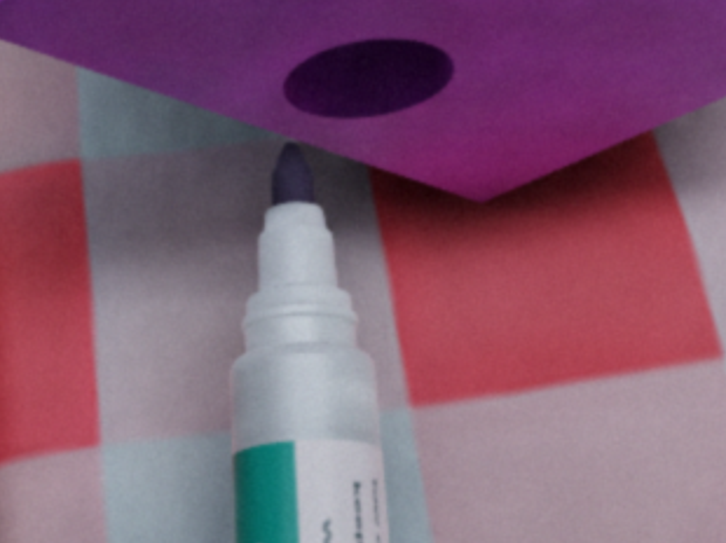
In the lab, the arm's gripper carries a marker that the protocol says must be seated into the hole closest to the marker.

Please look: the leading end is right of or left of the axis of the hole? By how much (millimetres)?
left, 10.2 mm

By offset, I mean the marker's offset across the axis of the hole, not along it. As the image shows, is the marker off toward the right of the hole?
No

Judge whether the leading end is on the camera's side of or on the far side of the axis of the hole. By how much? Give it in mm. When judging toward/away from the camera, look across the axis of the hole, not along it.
far side, 7.8 mm

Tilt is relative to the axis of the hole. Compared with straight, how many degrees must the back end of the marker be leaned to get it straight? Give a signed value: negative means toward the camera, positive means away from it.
-2°

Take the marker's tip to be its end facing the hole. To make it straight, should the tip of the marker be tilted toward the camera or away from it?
The tip should be tilted 2° away from the camera.

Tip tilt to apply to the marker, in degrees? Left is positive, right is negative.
+4°

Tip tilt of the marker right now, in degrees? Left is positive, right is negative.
-4°
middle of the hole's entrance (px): (368, 80)
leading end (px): (290, 142)
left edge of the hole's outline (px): (283, 92)
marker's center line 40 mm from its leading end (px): (308, 493)
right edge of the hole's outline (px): (454, 68)
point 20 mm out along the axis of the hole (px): (394, 242)
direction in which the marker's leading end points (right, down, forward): [-0.03, -0.85, 0.52]
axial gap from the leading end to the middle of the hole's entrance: 3.1 mm
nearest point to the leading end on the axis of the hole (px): (372, 104)
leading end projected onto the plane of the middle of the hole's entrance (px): (287, 119)
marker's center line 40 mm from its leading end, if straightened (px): (333, 488)
